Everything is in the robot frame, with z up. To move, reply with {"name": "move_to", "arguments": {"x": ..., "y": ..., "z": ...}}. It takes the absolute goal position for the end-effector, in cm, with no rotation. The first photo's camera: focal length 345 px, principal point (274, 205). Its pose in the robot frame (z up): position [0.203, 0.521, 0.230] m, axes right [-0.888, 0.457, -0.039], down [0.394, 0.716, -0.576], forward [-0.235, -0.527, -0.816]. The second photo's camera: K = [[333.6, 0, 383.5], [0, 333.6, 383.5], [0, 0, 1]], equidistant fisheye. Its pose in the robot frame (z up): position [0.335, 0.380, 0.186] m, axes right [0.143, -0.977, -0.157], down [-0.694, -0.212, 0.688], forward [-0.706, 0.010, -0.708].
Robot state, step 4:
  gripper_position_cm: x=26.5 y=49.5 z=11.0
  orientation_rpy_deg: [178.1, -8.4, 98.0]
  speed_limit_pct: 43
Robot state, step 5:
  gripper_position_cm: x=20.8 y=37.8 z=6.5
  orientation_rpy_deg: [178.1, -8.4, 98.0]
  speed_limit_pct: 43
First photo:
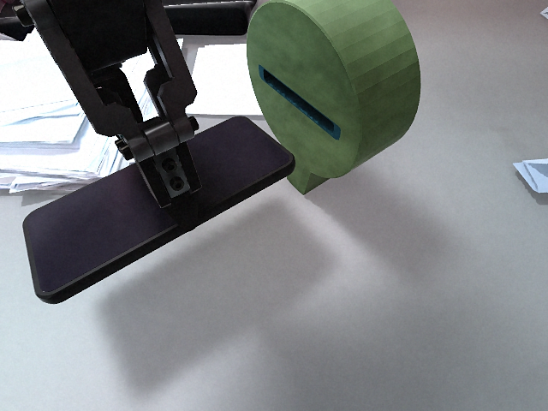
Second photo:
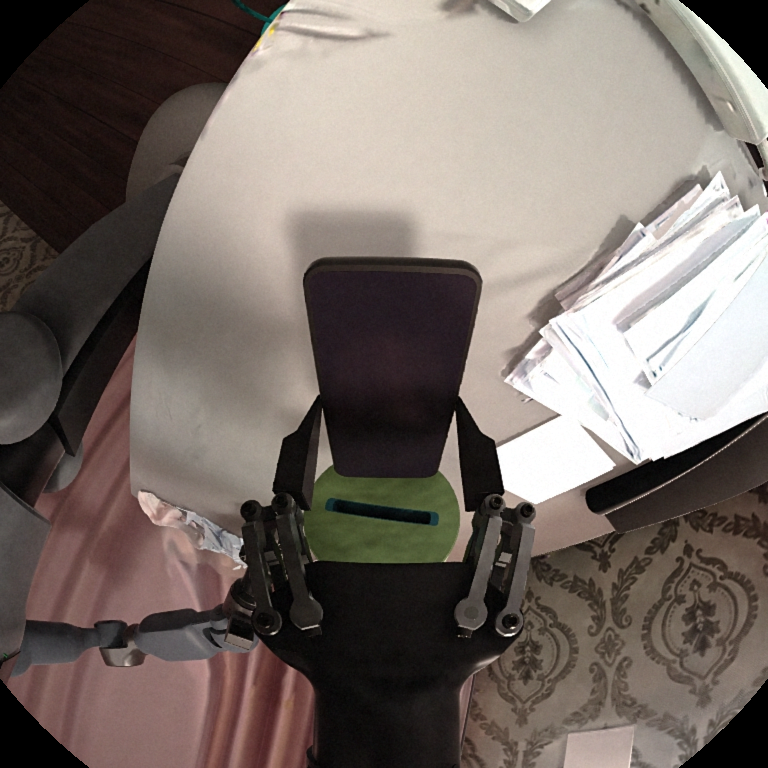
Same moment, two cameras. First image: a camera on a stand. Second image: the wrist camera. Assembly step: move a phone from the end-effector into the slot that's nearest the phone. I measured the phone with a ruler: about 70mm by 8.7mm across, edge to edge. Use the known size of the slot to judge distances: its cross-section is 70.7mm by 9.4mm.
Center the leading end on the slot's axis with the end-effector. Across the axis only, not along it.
{"name": "move_to", "arguments": {"x": 20.8, "y": 37.8, "z": 8.5}}

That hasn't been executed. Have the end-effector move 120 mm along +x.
{"name": "move_to", "arguments": {"x": 32.8, "y": 37.8, "z": 6.5}}
